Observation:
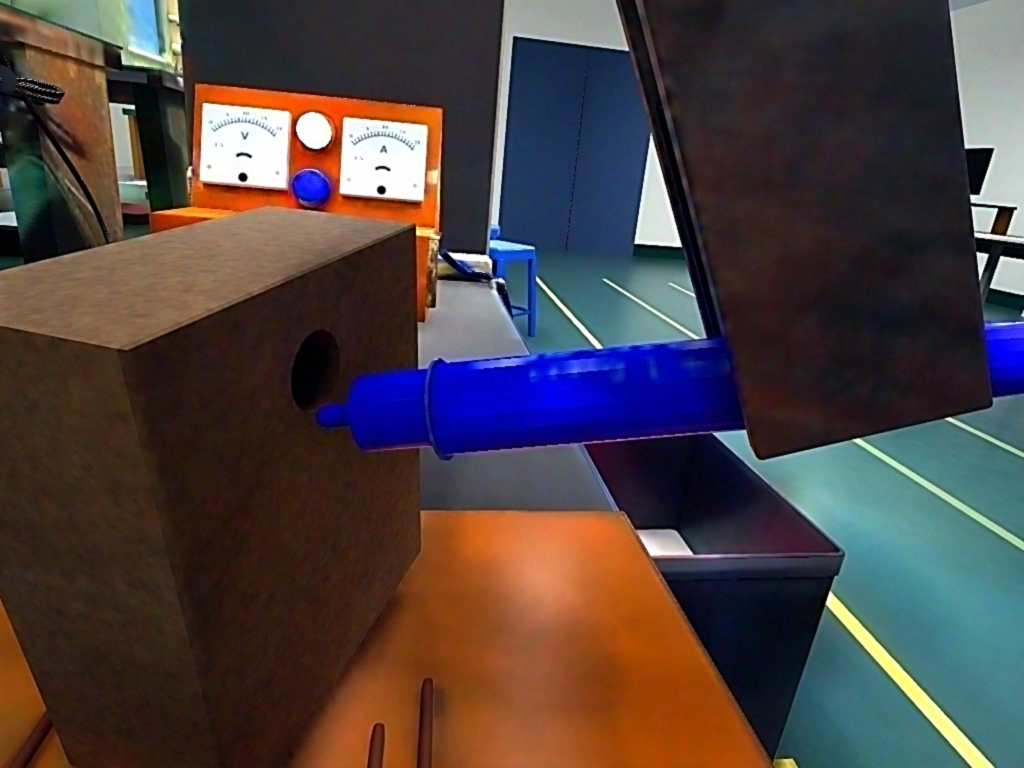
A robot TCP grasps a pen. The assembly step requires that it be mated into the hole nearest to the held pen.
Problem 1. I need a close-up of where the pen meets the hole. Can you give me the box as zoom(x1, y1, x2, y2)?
zoom(40, 140, 540, 640)
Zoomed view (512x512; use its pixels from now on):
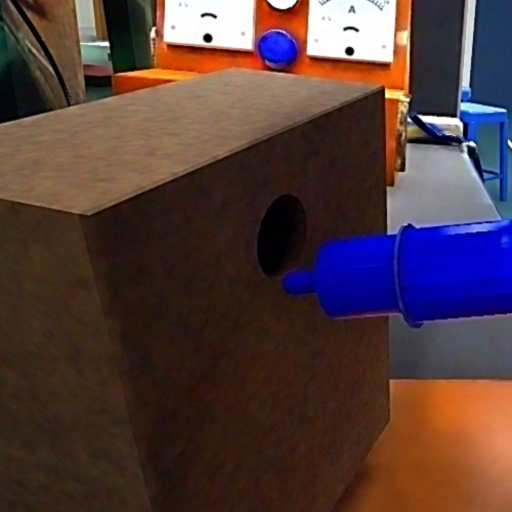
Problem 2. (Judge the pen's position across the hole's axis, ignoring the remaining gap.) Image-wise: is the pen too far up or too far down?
Too far down
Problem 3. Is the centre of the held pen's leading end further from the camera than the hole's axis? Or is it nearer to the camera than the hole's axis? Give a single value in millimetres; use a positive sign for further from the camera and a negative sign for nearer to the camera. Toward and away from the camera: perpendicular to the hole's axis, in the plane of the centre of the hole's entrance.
-4.9
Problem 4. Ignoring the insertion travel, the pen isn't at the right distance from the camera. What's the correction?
Move it farther from the camera.
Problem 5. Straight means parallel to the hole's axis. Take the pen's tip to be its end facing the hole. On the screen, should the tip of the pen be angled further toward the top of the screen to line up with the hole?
Yes
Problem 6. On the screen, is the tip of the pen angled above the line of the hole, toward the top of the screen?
No
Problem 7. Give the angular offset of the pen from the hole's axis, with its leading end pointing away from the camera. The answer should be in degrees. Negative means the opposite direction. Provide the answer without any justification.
-1
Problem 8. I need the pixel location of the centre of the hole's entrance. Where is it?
[283, 236]
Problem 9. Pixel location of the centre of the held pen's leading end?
[283, 284]
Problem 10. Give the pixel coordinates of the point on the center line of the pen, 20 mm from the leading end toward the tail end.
[409, 272]
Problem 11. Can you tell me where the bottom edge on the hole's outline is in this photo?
[273, 279]
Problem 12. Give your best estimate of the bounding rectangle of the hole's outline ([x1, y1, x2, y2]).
[256, 193, 307, 279]
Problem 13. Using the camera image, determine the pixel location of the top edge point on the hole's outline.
[293, 194]
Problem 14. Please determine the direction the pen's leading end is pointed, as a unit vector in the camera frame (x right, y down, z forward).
[-0.98, 0.10, 0.19]
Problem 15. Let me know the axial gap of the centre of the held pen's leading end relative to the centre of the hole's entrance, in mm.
4.8
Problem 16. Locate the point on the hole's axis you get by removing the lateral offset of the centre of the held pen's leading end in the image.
[309, 241]
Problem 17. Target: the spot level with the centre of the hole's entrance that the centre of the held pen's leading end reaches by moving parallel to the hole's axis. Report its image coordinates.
[256, 278]
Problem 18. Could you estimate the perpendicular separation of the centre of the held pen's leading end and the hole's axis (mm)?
8.7
